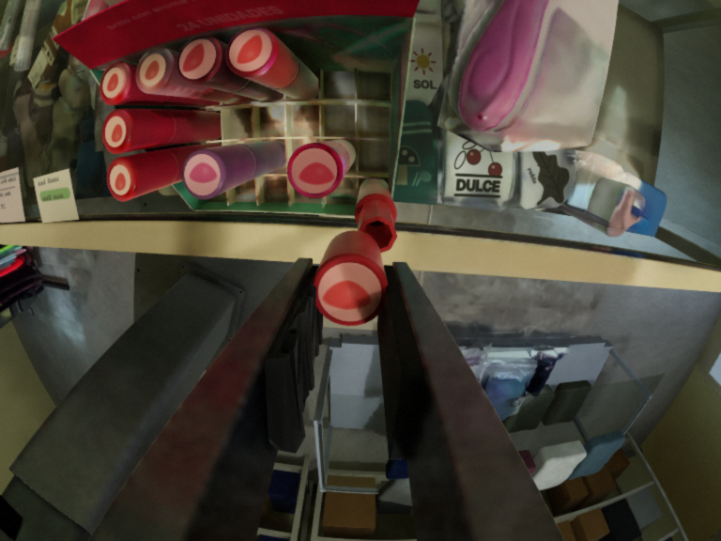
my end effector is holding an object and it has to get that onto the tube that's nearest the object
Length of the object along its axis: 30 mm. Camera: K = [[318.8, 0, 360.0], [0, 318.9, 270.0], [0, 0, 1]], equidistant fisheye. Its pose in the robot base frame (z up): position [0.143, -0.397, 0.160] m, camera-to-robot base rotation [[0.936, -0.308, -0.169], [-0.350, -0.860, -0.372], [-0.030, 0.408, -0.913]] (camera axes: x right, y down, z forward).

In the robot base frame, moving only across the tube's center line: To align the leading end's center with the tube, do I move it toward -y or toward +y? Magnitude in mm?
2.1 mm +y
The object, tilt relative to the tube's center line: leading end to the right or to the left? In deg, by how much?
1 degree left
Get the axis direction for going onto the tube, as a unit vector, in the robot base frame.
[0.00, 0.00, -1.00]
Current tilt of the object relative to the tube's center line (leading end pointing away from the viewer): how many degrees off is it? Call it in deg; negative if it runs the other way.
7
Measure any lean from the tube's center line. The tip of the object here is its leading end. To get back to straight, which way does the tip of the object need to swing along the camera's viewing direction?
Toward the camera
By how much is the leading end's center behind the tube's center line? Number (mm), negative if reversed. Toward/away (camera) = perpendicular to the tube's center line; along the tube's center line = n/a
5.3
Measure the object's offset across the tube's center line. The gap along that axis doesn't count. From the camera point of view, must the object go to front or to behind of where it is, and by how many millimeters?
To front, 5.3 mm
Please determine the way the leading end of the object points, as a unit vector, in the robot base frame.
[-0.07, -0.10, -0.99]
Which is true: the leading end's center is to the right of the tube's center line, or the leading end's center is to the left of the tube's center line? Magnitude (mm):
7.1 mm left
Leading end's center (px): (353, 257)
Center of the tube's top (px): (376, 235)
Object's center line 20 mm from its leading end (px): (351, 278)
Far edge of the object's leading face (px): (352, 283)
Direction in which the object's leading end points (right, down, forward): [0.00, -0.30, 0.96]
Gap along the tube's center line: 6.5 mm
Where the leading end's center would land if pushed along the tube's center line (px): (354, 249)
